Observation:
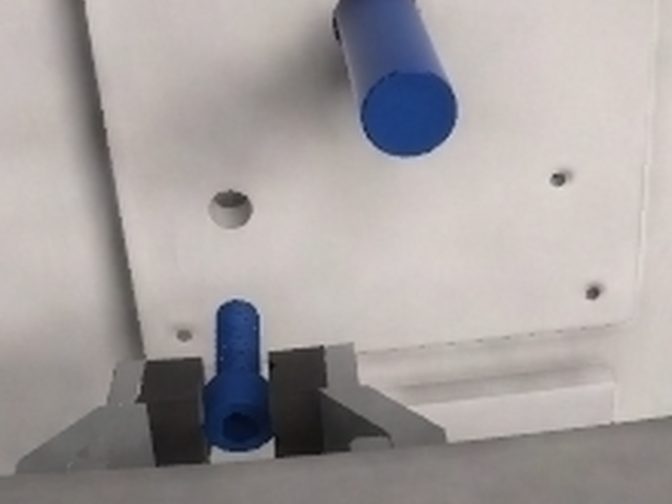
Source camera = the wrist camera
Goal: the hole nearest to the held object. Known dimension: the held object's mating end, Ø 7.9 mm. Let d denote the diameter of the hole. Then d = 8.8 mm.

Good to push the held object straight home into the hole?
No. Swing the held object's tail end 7° toward the viewer, pivoting on its leading end. Move the held object 1.1 mm to the left and 3.3 mm toward the viewer. Then push it straight in.
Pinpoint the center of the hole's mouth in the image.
(230, 210)
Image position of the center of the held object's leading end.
(237, 315)
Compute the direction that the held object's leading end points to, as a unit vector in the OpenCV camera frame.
[0.00, -0.57, 0.82]
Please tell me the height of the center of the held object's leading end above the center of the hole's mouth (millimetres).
32.8 mm
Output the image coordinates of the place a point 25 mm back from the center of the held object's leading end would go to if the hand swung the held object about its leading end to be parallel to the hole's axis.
(238, 402)
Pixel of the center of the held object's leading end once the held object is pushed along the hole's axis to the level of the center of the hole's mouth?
(235, 224)
